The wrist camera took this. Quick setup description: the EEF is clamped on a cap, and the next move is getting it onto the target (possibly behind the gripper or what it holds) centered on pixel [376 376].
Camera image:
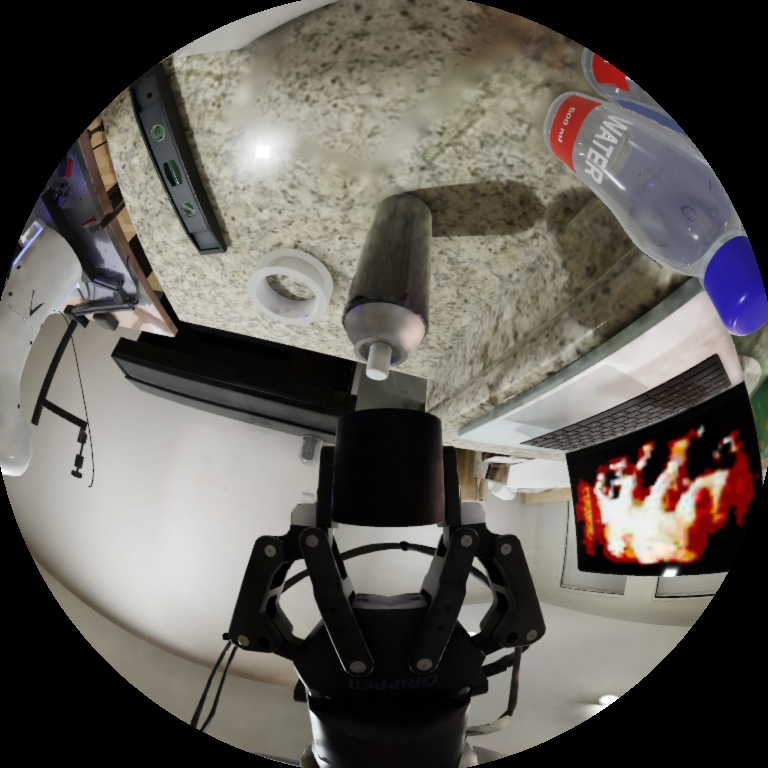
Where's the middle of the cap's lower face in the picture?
x=389, y=425
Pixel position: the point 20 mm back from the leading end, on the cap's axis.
x=388, y=465
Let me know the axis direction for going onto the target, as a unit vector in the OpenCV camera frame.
[0.13, -0.90, 0.42]
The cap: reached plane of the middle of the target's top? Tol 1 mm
no
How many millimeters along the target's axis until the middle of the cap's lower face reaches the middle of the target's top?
25.2 mm
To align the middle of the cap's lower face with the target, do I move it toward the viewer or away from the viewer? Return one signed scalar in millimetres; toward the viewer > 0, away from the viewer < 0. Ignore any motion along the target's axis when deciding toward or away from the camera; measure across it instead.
1.0
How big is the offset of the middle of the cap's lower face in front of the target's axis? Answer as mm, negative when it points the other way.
-1.0
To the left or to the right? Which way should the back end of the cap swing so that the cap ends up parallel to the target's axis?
left
